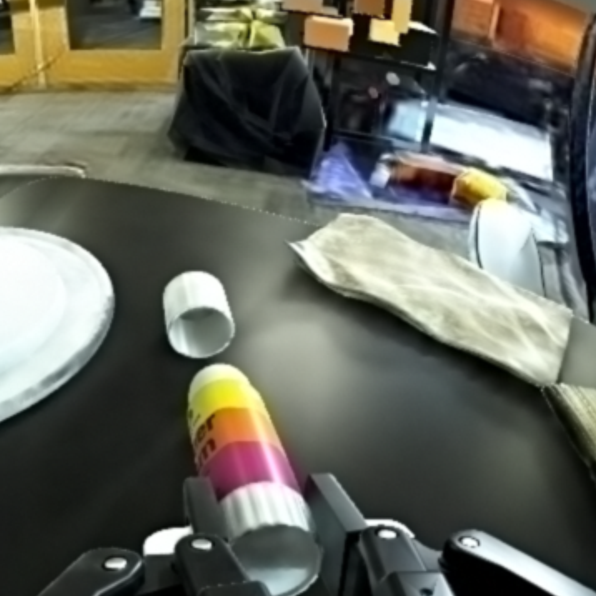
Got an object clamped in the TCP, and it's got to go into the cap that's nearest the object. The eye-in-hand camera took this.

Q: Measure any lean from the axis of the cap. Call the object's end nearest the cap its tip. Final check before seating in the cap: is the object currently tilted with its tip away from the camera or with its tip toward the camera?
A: It is tilted with its tip 17° away from the camera.

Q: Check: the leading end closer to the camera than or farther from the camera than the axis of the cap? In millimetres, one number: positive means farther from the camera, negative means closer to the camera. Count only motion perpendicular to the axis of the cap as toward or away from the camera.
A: 3

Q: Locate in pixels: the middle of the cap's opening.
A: x=201, y=332

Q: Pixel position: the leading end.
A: x=218, y=390

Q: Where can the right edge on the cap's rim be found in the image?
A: x=231, y=326

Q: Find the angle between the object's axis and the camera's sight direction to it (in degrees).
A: 27

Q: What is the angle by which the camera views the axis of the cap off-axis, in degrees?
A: 38

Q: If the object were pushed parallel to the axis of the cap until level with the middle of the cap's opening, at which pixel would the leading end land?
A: x=207, y=336

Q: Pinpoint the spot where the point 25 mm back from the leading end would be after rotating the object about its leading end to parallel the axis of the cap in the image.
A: x=227, y=434
